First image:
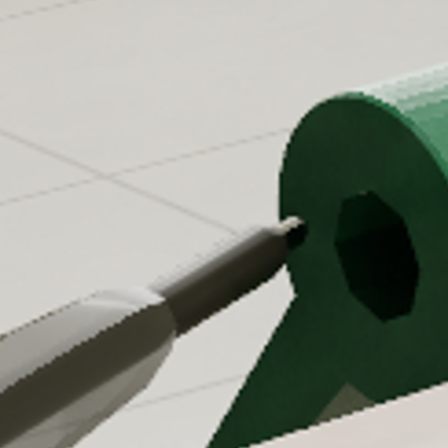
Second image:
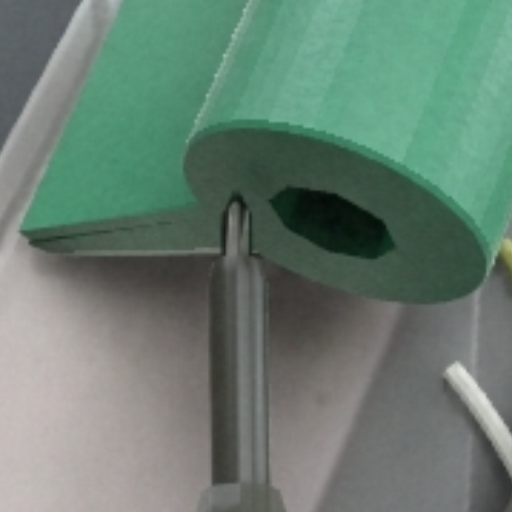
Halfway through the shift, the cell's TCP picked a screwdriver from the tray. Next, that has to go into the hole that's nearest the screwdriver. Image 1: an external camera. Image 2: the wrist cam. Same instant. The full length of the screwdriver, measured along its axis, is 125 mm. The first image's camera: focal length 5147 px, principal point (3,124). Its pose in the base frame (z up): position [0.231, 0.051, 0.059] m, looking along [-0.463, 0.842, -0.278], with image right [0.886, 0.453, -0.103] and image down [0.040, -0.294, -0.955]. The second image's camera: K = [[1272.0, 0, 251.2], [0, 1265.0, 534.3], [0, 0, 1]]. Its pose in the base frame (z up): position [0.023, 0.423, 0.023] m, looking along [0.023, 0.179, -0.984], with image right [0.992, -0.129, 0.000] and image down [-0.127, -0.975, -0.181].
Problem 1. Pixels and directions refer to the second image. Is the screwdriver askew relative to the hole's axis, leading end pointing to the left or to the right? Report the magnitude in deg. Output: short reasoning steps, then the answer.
Leading end at (236,185)
30 mm back along its center line: (240,490)
If it were straight, that would be at (115,468)
The difference has a component of 123.9 px to the right
At about 10.93 px/mm, that's 123.9 / 10.93 = 11.3 mm
Its back end leans asin(11.3 / 30) = 22° that way, so its leading end points to the left
Answer: left, 22°
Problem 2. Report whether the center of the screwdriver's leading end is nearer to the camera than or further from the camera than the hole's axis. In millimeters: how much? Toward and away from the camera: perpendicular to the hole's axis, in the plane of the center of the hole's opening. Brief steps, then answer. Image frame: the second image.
The second image: leading end at (236,185), hole at (332,224)
The first image: leading end at (309,221), hole at (376,256)
Let g be the gap along the axis, d the offset away from the second image's camera, and s the offset to the right in the second image
s ≈ -9.9 mm
In the second image it looks 0.1 mm out along the axis: 0.92 g + 0.4 d + 0.02 s = 0.1
In the first image it looks -5.1 mm across the axis (down is positive): 0.86 d + 0.5 s = -5.1
Solving: g = 0.4 mm, d = -0.2 mm
Answer: nearer, 0.2 mm
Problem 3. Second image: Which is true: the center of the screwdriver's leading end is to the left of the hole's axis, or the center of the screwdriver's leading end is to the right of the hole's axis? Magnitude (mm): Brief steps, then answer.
Leading end at (236,185), hole at (332,224)
Gap along the axis ≈ 0.4 mm
Pushed straight in, it lands at (237,182)
Its miss has a component of 103.5 px to the left
Scale that way ≈ 10.43 px/mm
Offset = 103.5 / 10.43 = 9.9 mm
Answer: left, 9.9 mm
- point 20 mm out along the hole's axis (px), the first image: (206,310)
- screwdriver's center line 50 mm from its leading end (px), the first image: (25,395)
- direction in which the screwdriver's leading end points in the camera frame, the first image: [0.55, -0.29, 0.78]
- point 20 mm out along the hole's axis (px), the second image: (256,409)
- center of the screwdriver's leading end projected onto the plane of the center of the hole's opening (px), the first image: (312,220)
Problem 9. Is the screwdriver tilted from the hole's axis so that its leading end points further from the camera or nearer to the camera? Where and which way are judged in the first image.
further
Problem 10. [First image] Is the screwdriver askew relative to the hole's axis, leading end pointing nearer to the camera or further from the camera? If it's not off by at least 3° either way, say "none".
further
